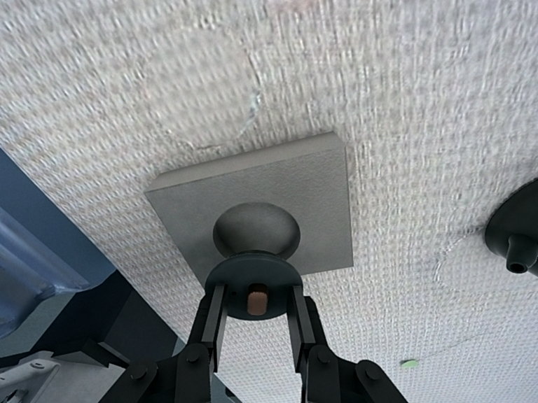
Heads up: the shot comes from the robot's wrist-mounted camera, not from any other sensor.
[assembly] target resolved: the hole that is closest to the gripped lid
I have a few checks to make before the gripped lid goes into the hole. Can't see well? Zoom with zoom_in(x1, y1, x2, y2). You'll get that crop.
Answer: zoom_in(190, 190, 350, 350)
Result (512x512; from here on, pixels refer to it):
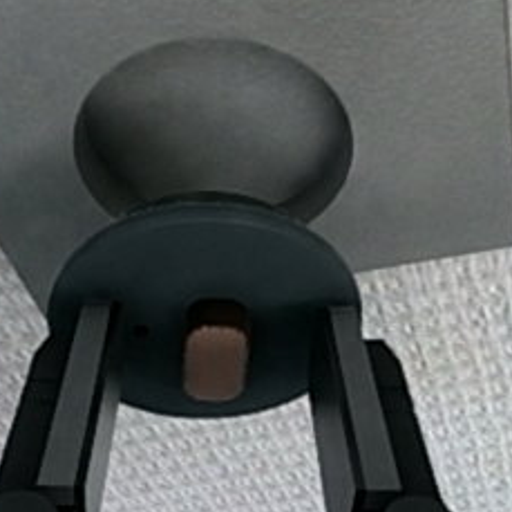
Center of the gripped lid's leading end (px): (207, 277)
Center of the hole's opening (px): (213, 154)
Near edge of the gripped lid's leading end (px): (211, 189)
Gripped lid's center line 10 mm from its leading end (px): (206, 318)
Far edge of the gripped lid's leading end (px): (203, 351)
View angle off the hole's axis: 41.6 degrees
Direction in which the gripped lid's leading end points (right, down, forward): [-0.03, -0.53, 0.85]
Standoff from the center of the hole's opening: 24.0 mm
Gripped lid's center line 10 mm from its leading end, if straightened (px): (205, 318)
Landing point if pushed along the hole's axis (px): (211, 193)
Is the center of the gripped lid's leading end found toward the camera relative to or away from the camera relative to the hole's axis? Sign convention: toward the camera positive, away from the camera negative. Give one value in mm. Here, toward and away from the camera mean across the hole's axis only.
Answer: -12.2
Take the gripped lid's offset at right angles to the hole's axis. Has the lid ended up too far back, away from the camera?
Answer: Yes
